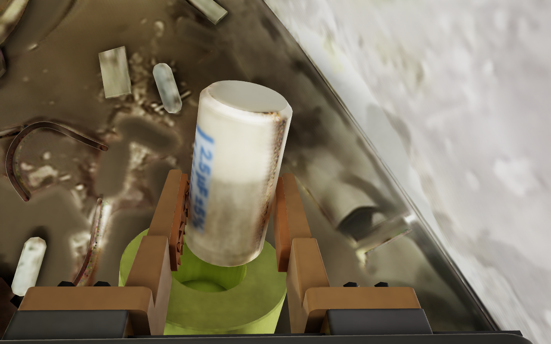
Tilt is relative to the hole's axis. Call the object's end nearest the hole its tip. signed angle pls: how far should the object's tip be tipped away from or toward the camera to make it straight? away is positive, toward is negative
-4°
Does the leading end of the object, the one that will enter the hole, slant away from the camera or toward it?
away
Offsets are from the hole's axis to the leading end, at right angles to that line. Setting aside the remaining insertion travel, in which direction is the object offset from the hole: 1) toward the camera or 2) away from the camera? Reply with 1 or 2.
1
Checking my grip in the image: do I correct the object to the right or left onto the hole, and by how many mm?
Left, 4 mm
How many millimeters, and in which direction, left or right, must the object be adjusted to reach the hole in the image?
4 mm, left
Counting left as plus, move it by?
4 mm
